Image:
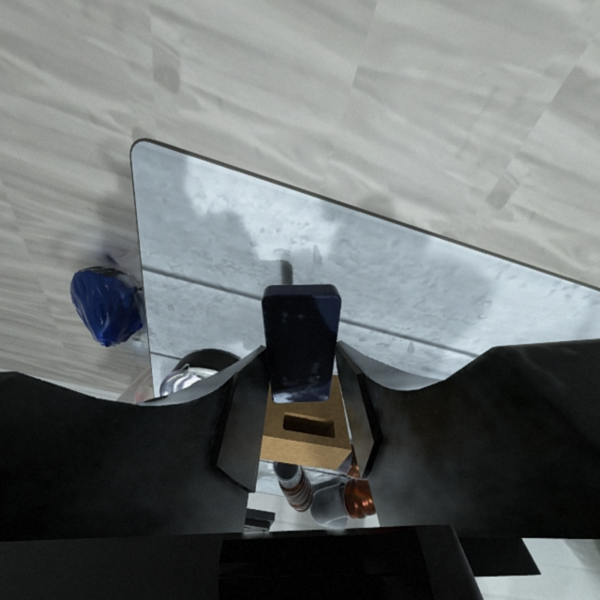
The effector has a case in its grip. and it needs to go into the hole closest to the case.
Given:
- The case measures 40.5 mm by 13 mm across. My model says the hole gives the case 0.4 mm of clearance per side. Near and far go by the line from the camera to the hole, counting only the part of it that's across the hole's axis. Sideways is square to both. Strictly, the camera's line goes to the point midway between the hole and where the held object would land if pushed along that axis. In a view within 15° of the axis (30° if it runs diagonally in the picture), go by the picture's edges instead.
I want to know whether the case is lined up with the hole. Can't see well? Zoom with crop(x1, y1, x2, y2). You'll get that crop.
crop(190, 250, 400, 460)
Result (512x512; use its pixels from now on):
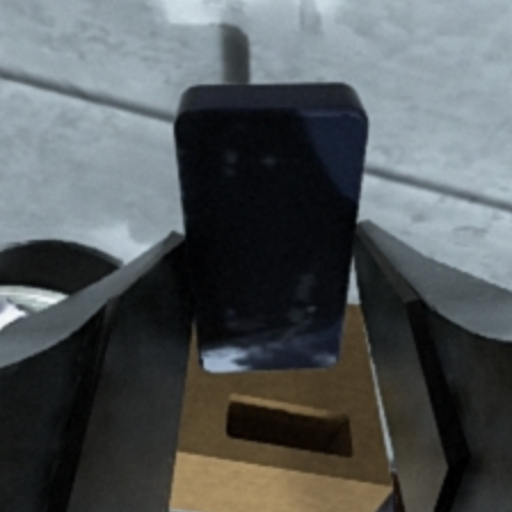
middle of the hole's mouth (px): [290, 425]
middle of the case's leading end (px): [268, 352]
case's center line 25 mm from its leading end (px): [269, 295]
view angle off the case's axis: 35°
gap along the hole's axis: 27.0 mm
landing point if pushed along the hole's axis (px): [245, 403]
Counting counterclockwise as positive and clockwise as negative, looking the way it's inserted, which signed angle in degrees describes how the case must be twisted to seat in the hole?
-3°
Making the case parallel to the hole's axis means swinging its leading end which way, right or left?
left
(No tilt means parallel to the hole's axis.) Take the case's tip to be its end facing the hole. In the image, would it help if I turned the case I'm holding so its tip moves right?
No
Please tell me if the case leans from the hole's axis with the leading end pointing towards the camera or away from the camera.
away
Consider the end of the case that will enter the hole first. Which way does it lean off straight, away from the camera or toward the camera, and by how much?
Away from the camera, 7°
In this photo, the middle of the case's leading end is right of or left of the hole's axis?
left
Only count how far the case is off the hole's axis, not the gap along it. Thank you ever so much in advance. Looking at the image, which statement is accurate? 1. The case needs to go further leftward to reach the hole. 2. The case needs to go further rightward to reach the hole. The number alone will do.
2
